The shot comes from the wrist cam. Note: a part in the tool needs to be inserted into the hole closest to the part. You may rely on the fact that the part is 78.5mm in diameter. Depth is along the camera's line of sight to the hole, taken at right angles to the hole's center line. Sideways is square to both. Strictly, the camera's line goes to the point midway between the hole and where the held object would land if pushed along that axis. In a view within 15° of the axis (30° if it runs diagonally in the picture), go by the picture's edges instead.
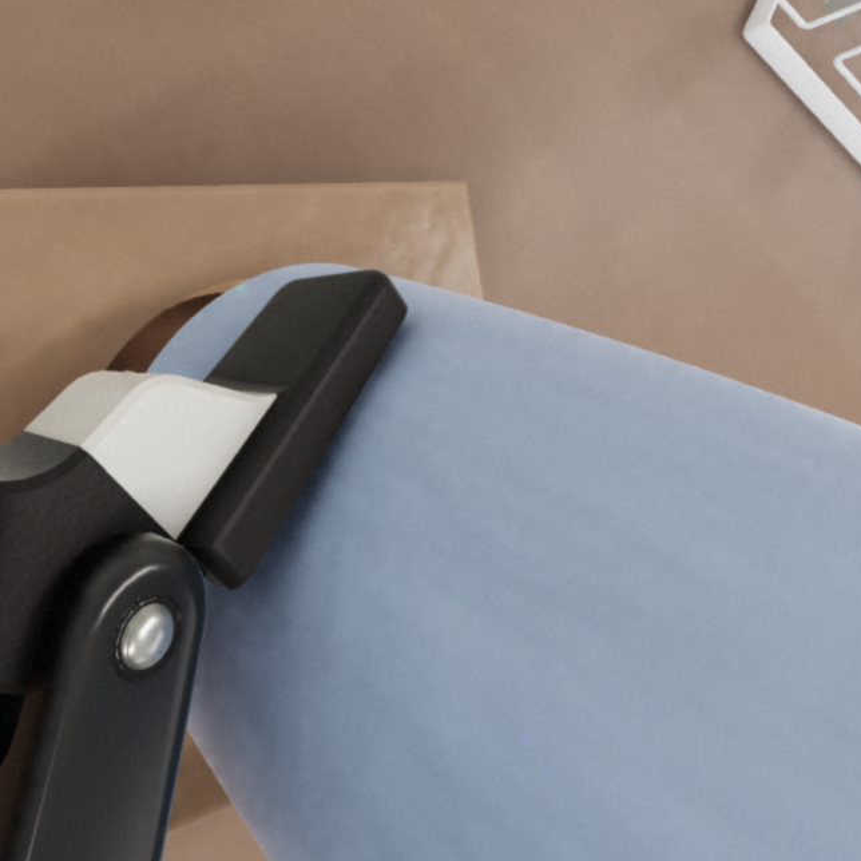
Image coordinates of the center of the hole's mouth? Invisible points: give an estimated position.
(267, 462)
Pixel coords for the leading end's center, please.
(307, 460)
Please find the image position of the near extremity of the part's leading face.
(142, 374)
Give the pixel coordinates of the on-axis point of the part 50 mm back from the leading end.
(501, 595)
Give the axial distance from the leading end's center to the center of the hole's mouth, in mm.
21 mm
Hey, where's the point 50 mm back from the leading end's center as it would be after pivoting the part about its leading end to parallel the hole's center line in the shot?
(438, 524)
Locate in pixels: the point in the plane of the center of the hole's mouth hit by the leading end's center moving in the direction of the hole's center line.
(278, 446)
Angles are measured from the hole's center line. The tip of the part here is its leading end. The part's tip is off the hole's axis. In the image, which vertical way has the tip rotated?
Up
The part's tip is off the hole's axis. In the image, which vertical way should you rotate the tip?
Down
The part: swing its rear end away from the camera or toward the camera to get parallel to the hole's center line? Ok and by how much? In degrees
Toward, 16 degrees
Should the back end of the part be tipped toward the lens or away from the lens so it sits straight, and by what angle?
Toward the lens, 16°
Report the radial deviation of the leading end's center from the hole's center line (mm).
4 mm
